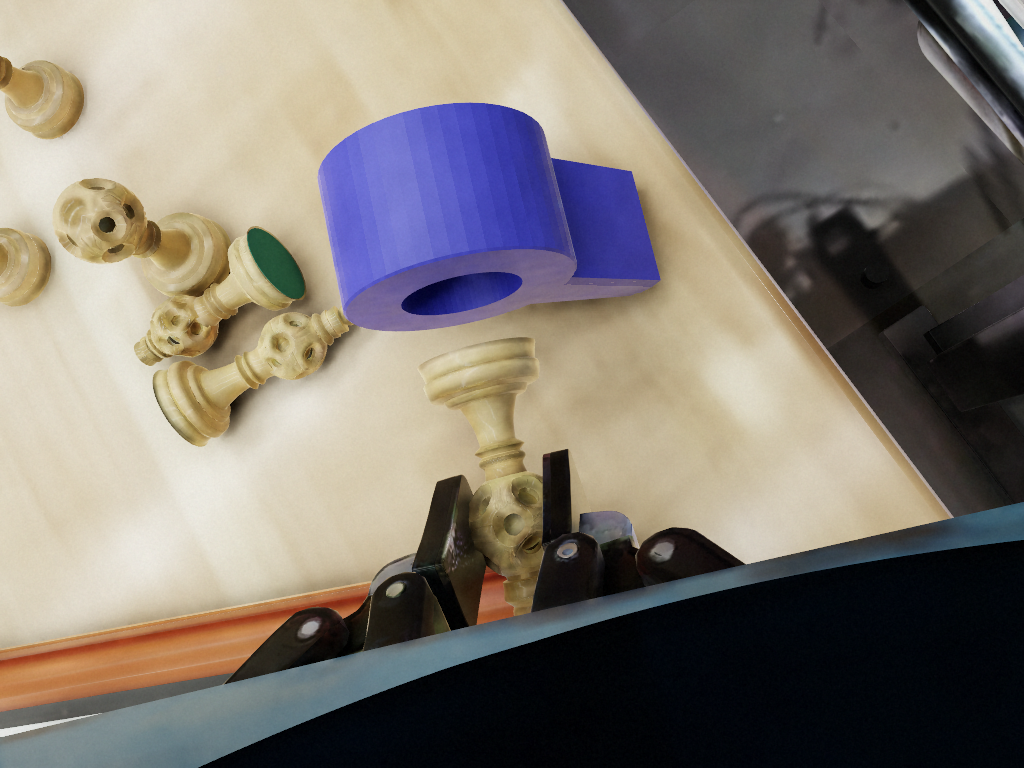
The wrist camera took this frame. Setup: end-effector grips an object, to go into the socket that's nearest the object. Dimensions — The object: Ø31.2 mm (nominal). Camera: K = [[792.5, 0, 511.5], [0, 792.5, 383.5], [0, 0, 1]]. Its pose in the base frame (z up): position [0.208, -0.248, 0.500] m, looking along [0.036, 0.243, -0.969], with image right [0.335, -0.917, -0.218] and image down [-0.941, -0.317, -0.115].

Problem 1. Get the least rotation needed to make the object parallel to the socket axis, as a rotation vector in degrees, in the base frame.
[-1, 2, -1]
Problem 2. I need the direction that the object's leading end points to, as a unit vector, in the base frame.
[0.83, 0.56, 0.04]
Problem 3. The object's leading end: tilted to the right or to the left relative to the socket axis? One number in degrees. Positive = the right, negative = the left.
-1
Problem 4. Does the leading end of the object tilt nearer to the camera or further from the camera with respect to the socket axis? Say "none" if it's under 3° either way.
none
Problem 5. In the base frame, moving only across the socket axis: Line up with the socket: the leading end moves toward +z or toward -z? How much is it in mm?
+z, 2 mm
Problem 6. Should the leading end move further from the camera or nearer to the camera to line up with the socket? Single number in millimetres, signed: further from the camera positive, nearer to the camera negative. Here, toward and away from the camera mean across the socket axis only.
-2
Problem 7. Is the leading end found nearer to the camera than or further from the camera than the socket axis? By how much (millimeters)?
further, 2 mm
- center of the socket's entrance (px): (462, 294)
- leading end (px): (476, 355)
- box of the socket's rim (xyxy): [401, 272, 522, 315]
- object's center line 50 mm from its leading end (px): (523, 546)
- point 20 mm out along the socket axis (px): (478, 368)
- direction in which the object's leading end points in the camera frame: [-0.24, -0.96, 0.13]
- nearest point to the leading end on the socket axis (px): (475, 354)
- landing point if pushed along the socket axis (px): (463, 296)
